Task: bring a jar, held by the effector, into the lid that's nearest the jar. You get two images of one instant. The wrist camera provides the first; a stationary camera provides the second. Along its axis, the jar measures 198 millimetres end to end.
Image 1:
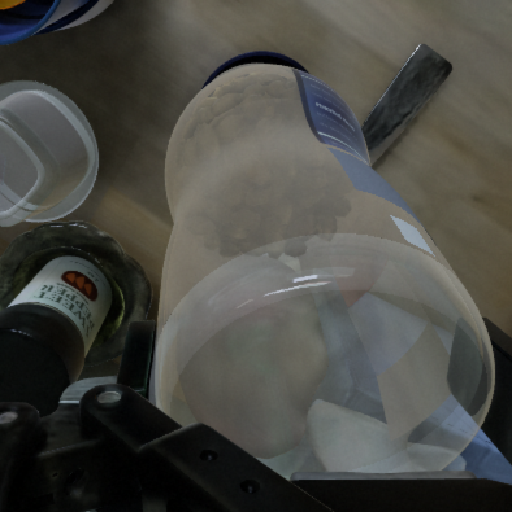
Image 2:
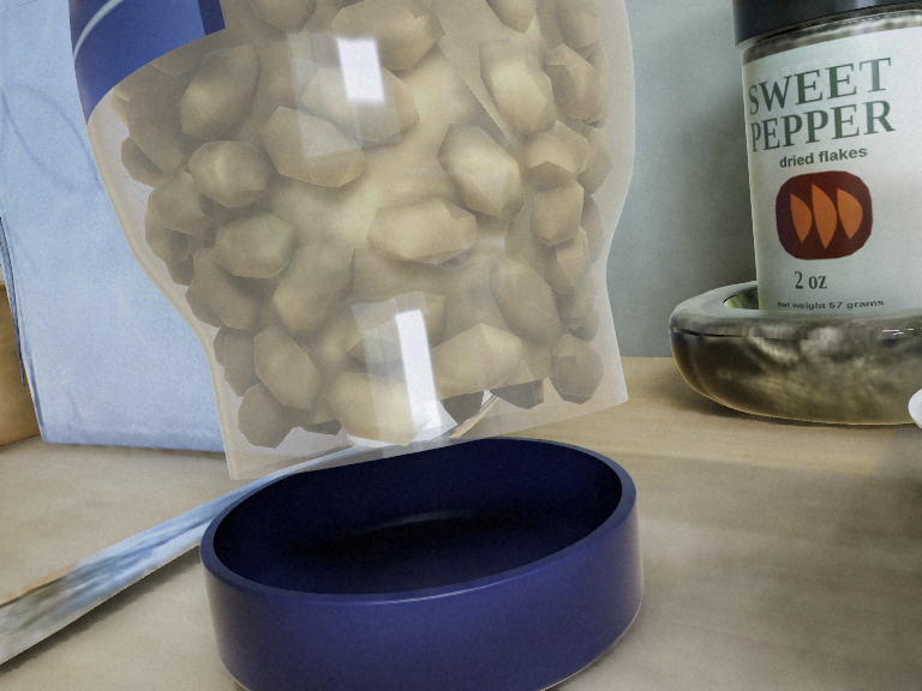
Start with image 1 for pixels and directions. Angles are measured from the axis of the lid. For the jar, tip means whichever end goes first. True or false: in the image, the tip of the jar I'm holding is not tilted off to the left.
False
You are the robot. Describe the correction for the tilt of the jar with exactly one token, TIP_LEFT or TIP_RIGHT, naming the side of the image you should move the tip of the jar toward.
TIP_RIGHT
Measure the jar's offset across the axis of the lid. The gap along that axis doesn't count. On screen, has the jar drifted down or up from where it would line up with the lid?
Down
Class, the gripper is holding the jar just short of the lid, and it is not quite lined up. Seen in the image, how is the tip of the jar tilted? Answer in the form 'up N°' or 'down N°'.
up 13.3°
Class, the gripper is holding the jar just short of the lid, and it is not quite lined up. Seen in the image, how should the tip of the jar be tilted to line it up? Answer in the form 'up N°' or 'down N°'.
down 13.3°
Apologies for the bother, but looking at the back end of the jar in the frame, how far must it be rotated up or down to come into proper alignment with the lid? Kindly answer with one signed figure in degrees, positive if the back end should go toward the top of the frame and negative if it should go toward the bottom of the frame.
+13.3°
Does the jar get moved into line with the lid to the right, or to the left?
right
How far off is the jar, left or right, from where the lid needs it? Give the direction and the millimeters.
2.9 mm left
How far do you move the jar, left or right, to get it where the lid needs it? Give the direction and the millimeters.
2.9 mm right
